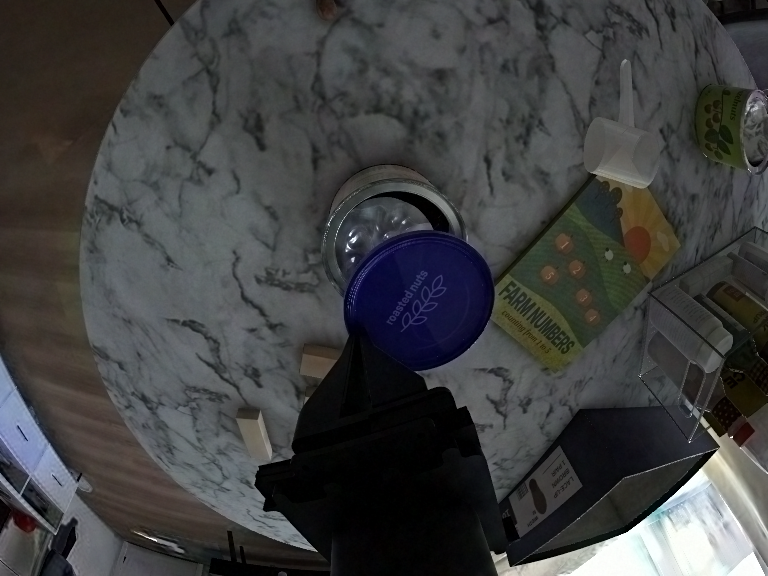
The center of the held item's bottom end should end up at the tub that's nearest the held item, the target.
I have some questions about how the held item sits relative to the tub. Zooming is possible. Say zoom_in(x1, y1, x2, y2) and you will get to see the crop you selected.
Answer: zoom_in(220, 110, 600, 490)
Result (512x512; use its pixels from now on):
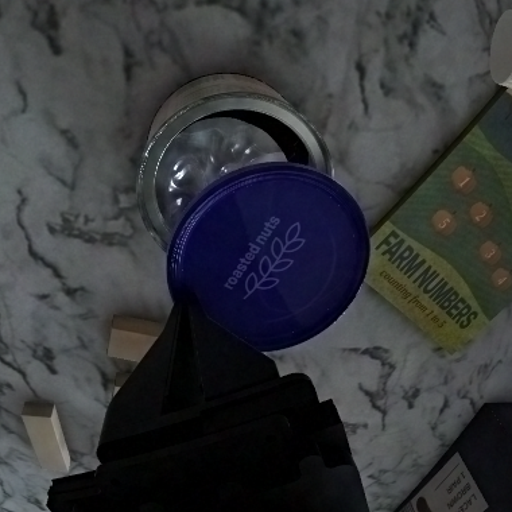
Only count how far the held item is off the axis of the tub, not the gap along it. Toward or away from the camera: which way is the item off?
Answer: Away from the camera
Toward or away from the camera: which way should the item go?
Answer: Toward the camera
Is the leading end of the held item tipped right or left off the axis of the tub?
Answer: left
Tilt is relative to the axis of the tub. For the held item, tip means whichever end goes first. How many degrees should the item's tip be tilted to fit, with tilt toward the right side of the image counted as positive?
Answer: 4°
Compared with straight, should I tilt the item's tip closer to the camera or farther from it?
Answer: Closer to the camera.
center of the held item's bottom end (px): (269,261)
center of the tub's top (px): (237,191)
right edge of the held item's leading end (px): (364,228)
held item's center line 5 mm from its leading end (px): (272,267)
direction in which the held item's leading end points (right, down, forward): [-0.13, -0.41, 0.90]
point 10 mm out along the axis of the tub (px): (240,201)
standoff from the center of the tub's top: 13.9 mm
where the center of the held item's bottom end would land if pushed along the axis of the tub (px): (264,246)
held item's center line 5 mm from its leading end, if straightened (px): (271,267)
